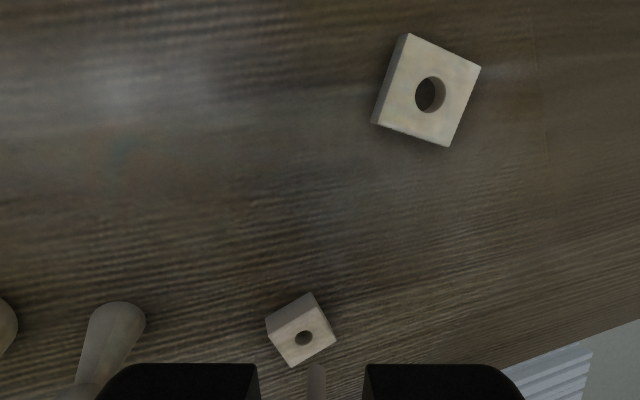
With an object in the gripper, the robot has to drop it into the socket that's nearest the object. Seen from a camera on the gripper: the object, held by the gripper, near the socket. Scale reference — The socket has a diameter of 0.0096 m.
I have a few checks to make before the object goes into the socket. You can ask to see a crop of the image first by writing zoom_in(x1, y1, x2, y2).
zoom_in(260, 300, 360, 400)
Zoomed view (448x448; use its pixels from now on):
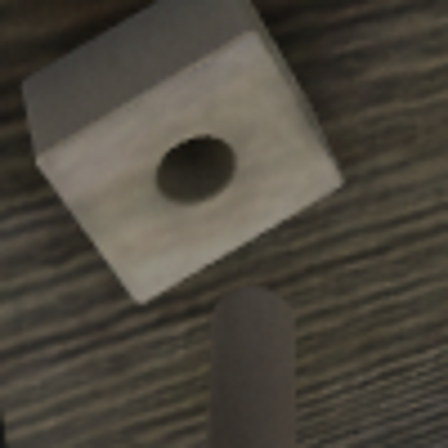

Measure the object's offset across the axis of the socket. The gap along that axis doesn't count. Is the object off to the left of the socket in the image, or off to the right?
It's off to the right.

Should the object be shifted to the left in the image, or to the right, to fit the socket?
It should be shifted to the left.

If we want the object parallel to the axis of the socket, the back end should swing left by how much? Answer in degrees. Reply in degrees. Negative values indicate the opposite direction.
-16

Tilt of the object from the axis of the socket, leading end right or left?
Right
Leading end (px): (253, 314)
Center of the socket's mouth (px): (197, 172)
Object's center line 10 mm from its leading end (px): (251, 394)
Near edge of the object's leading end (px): (243, 283)
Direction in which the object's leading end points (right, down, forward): [0.01, -0.33, 0.94]
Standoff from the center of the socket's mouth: 22.7 mm
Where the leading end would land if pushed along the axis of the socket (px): (203, 169)
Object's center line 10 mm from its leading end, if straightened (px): (279, 391)
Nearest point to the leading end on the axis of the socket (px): (245, 318)
